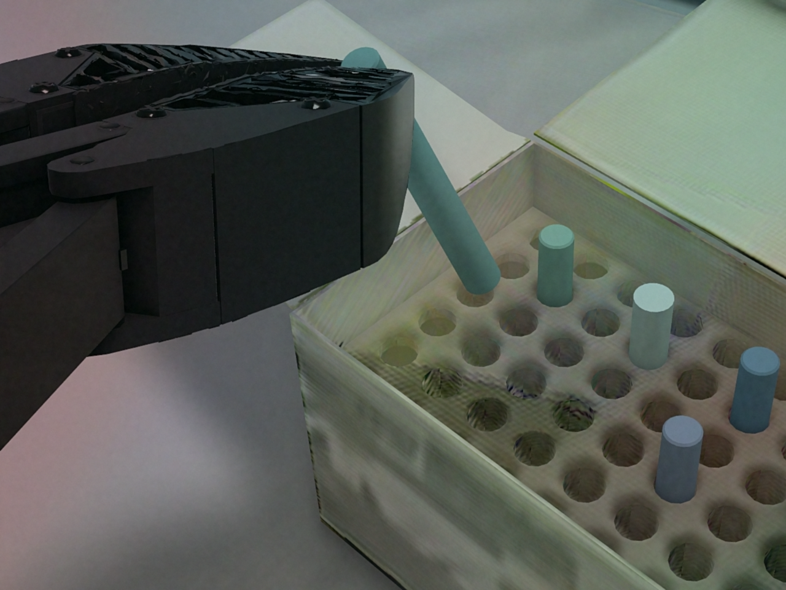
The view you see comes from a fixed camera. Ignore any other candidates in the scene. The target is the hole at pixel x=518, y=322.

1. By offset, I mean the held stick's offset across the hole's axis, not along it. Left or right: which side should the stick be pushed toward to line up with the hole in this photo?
right
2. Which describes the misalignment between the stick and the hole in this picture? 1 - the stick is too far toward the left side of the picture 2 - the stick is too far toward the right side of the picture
1
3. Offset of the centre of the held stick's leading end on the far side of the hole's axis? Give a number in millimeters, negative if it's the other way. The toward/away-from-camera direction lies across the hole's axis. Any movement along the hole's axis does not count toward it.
-1.1
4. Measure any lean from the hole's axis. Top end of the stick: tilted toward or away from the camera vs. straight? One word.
toward
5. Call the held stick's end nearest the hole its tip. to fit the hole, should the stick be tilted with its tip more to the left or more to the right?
left
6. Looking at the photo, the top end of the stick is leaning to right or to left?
left
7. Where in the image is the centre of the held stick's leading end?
(482, 278)
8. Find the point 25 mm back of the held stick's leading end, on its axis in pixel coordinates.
(443, 210)
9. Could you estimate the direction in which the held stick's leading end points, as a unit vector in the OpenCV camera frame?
[0.37, 0.56, 0.74]
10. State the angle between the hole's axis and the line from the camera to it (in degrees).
43
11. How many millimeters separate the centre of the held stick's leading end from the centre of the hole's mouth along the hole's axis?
15.2 mm
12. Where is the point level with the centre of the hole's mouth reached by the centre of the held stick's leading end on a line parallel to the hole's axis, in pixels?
(483, 326)
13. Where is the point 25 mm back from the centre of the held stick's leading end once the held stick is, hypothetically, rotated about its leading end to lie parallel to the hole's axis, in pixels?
(480, 193)
